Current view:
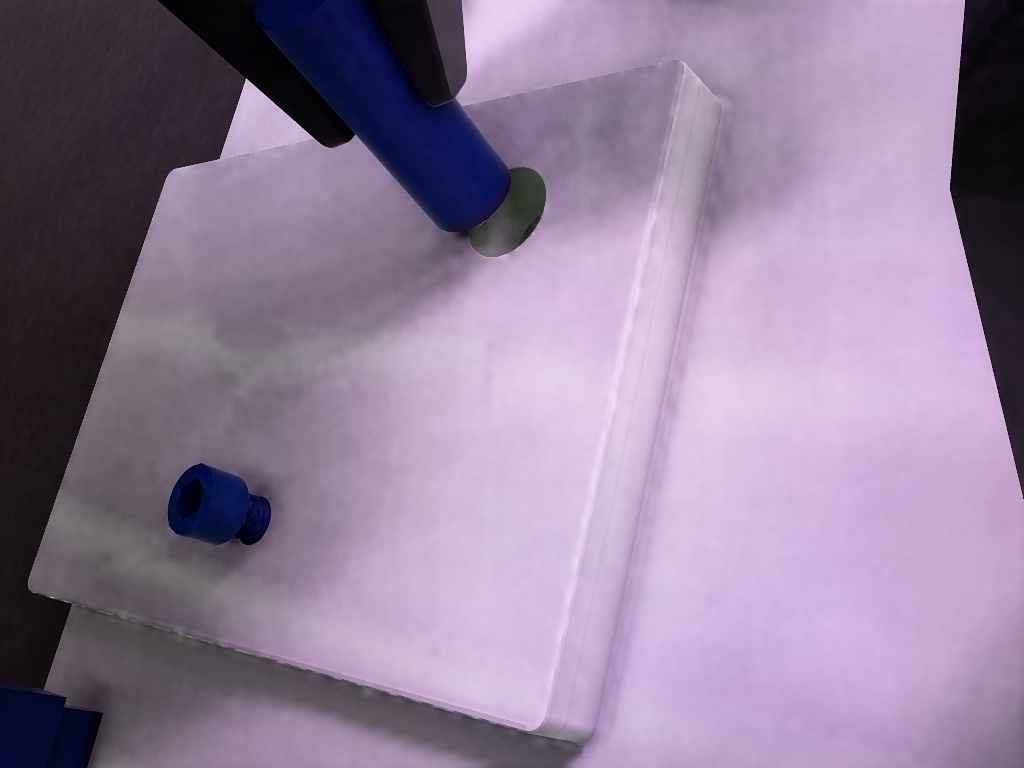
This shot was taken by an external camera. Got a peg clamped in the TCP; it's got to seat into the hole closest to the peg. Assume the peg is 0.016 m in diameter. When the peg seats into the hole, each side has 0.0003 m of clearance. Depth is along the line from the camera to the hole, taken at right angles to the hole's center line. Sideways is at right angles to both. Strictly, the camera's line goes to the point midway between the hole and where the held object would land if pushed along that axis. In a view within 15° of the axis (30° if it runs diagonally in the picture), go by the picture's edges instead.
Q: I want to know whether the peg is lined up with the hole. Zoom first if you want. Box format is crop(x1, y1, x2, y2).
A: crop(280, 0, 750, 470)
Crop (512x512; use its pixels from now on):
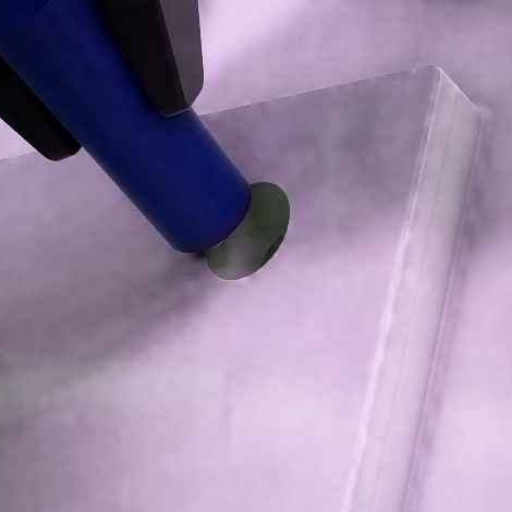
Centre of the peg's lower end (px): (208,213)
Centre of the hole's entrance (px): (245,230)
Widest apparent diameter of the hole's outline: 108 px
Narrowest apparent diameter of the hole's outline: 69 px
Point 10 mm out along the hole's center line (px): (204,200)
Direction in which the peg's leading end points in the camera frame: [0.47, 0.48, 0.74]
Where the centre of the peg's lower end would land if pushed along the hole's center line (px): (219,220)
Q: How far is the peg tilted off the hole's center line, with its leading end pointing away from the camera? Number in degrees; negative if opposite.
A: 1
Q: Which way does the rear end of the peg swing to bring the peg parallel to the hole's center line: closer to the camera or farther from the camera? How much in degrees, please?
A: 1° farther
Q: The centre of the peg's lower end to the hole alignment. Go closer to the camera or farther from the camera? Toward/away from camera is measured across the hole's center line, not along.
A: Closer
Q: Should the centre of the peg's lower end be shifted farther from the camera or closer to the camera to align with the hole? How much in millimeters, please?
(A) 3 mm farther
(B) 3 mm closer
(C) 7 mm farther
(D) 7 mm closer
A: D
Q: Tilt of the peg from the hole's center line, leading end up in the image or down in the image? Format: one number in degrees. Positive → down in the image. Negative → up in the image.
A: 12
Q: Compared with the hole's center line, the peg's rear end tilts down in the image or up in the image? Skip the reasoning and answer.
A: Up
